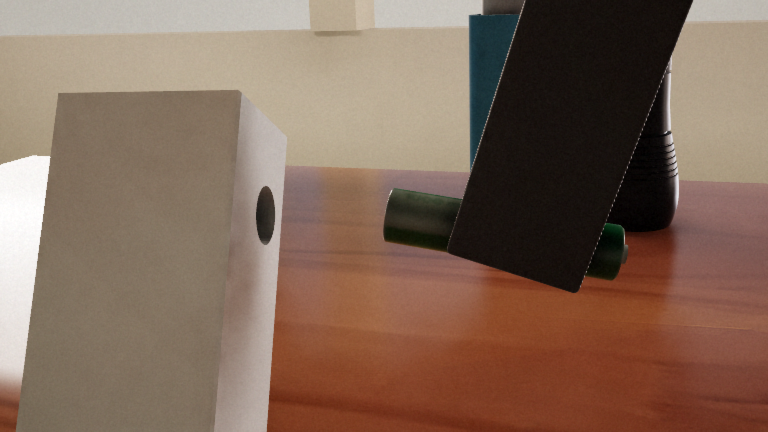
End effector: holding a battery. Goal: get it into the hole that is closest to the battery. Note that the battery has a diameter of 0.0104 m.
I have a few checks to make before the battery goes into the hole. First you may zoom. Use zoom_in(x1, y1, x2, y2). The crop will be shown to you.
zoom_in(210, 100, 490, 380)
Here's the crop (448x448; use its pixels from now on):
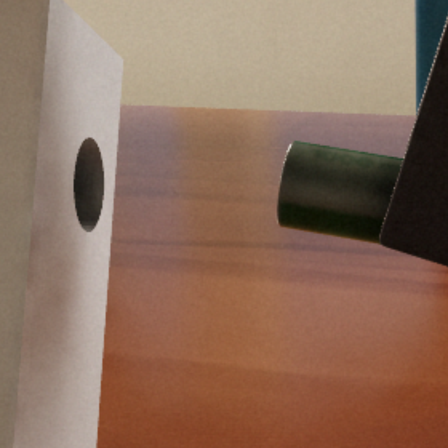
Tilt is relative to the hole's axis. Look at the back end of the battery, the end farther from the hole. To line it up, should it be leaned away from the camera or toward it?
Toward it
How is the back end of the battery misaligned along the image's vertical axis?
Tilted down
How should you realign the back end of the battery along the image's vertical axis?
Tilt it up
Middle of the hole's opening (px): [89, 184]
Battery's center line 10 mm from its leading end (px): [367, 197]
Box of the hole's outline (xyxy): [73, 137, 104, 232]
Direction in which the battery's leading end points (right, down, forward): [-0.98, -0.17, 0.12]
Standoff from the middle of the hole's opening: 24.2 mm
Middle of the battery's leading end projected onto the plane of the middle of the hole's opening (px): [89, 181]
